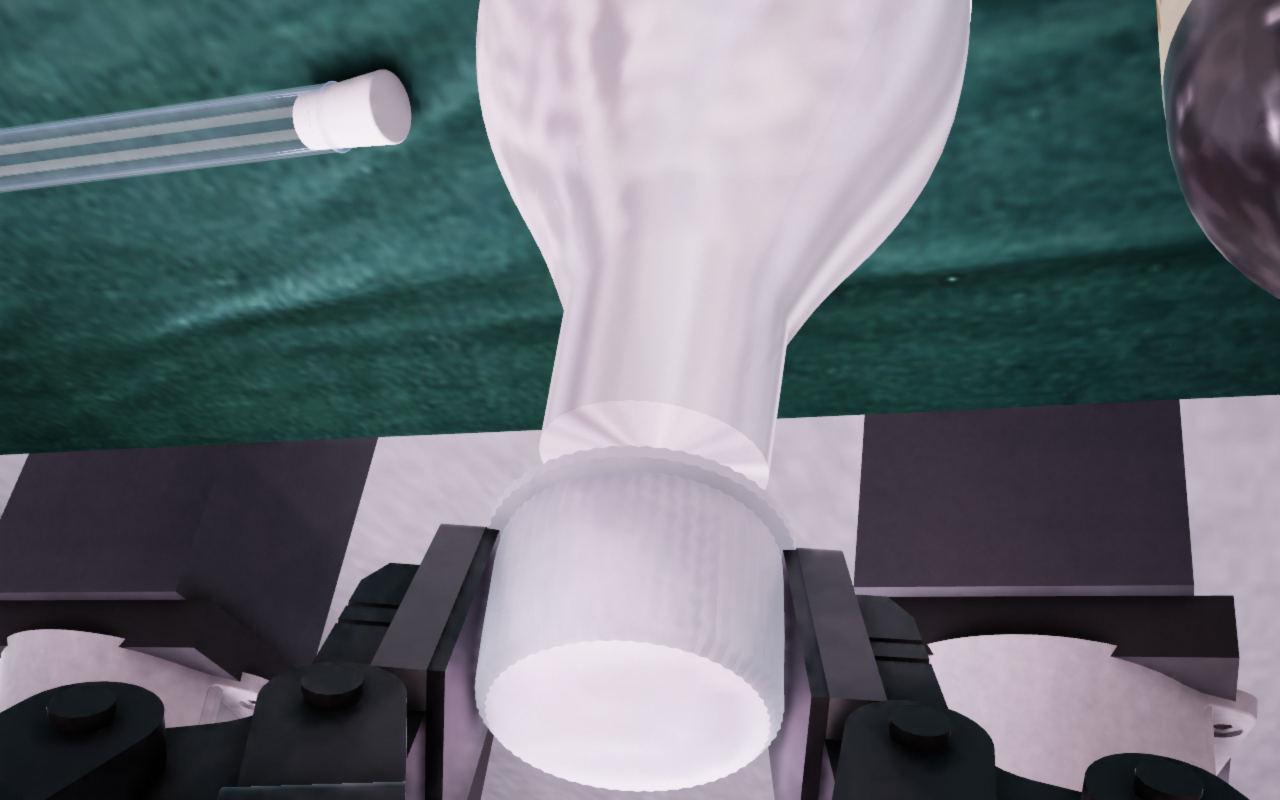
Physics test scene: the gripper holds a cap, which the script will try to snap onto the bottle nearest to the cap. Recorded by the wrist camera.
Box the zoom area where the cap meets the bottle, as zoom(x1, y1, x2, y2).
zoom(490, 300, 990, 800)
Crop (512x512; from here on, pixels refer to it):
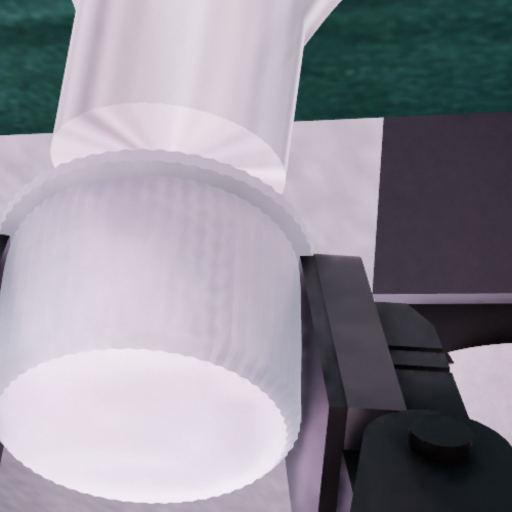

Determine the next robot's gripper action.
Tilt the cap's tail end 3 deg left and 12 deg away from the camera, pivoting on its leading end. Move the cap 4.6 mm towards the camera. Then slide it straight on.

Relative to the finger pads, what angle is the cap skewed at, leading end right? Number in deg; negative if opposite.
0

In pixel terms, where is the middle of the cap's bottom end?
(154, 254)

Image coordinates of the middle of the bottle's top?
(167, 170)

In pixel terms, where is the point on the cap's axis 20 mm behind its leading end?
(141, 413)

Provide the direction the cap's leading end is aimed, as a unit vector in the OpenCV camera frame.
[0.07, -0.72, 0.69]

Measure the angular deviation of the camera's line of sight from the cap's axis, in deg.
53 deg

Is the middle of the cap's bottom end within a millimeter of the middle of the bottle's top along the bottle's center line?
no

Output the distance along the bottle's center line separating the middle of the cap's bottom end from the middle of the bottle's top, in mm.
8.0 mm

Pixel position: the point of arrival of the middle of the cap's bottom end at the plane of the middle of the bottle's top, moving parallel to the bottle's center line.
(164, 190)
